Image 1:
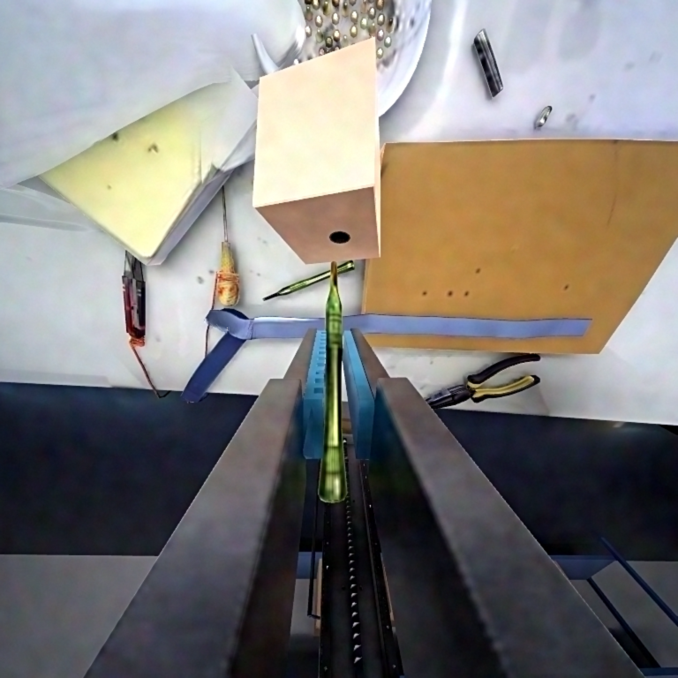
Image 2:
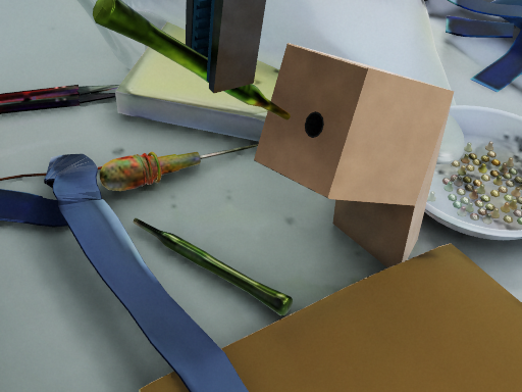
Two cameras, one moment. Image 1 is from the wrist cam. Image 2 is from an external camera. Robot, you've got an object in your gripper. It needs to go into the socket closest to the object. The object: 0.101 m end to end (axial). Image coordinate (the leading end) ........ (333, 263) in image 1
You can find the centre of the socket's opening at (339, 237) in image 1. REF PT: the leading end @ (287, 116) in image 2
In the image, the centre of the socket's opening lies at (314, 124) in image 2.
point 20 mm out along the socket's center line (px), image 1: (339, 274)
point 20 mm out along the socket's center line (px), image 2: (280, 118)
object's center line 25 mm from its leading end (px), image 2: (250, 95)
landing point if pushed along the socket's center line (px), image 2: (310, 120)
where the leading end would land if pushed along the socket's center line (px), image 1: (334, 237)
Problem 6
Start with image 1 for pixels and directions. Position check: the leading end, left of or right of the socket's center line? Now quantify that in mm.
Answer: 2.8 mm left
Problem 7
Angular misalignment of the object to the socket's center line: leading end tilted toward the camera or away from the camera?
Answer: away
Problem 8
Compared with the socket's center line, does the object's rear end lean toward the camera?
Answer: yes
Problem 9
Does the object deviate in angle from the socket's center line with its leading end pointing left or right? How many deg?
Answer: 1° left
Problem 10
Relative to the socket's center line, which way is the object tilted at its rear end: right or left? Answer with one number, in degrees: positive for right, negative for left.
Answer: 1
